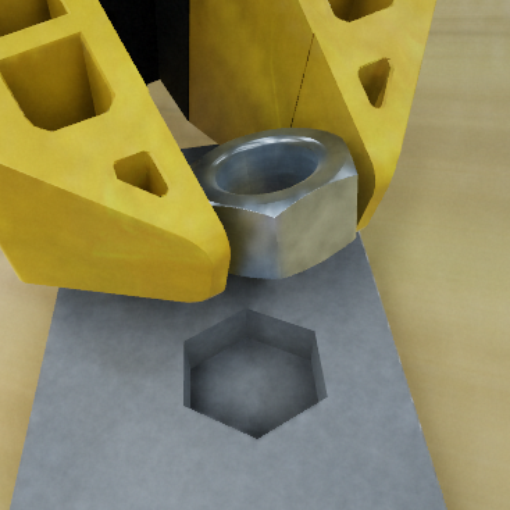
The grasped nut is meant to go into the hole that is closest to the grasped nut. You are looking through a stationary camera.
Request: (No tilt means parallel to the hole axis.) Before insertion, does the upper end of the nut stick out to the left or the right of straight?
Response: left
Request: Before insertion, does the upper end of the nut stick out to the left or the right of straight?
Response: left
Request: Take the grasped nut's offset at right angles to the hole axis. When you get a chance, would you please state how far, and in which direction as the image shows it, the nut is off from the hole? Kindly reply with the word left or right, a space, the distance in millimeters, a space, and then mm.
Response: right 3.9 mm
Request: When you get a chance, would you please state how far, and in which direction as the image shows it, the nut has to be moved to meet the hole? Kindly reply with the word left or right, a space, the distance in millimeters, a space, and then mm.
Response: left 3.9 mm
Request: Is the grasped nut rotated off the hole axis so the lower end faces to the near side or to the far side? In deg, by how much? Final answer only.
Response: near side, 8°
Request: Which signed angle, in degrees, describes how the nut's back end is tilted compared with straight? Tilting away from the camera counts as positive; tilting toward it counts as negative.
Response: +8°
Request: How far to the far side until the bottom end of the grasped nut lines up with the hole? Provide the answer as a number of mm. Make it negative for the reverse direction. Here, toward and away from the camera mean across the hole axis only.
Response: -11.9
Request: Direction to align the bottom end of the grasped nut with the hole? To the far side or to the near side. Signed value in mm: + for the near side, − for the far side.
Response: +11.9
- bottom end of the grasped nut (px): [272, 232]
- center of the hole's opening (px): [250, 367]
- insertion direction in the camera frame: [0.15, 0.59, 0.79]
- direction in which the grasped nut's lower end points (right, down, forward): [0.24, 0.69, 0.69]
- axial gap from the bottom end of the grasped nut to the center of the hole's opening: 19.8 mm
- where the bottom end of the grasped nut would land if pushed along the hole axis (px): [272, 314]
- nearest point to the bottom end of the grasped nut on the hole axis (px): [247, 290]
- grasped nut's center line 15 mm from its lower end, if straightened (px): [273, 144]
